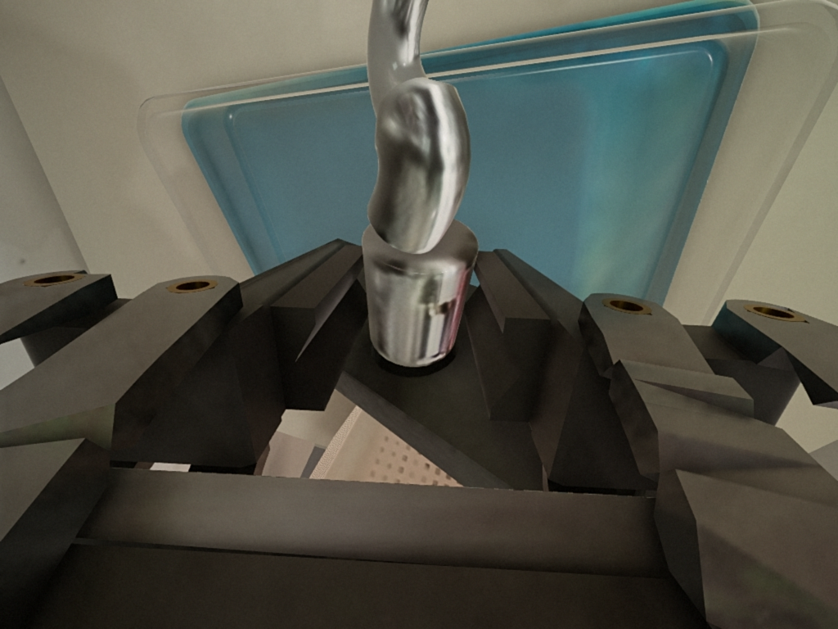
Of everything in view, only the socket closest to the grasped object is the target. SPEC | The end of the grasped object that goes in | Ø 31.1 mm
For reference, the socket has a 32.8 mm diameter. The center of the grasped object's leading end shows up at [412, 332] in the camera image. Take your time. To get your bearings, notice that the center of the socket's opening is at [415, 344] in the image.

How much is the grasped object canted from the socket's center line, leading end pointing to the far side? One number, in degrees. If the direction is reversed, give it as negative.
10
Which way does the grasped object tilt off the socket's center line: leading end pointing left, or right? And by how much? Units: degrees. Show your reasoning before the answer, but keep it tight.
Leading end at [412, 332]
50 mm back along its center line: [424, 203]
If it were straight, that would be at [398, 192]
The difference has a component of 23.6 px right
At about 3.8 px/mm, that's 23.6 / 3.8 = 6.2 mm
Its back end leans asin(6.2 / 50) = 7° that way, so its leading end points left
So: left, 7°
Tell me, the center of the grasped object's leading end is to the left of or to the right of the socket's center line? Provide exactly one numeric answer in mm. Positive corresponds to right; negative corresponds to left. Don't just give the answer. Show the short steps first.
Leading end at [412, 332], socket at [415, 344]
Gap along the axis ≈ 5.8 mm
Pushed straight in, it lands at [414, 344]
Its miss has a component of 0.8 px left
Scale that way ≈ 2.66 px/mm
Offset = 0.8 / 2.66 = 0.3 mm
So: -0.3
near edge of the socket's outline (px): [418, 377]
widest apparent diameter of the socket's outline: 88 px
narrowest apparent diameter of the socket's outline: 59 px
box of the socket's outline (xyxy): [371, 317, 459, 377]
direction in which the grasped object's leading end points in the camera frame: [-0.07, 0.69, 0.72]
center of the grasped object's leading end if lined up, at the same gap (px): [413, 332]
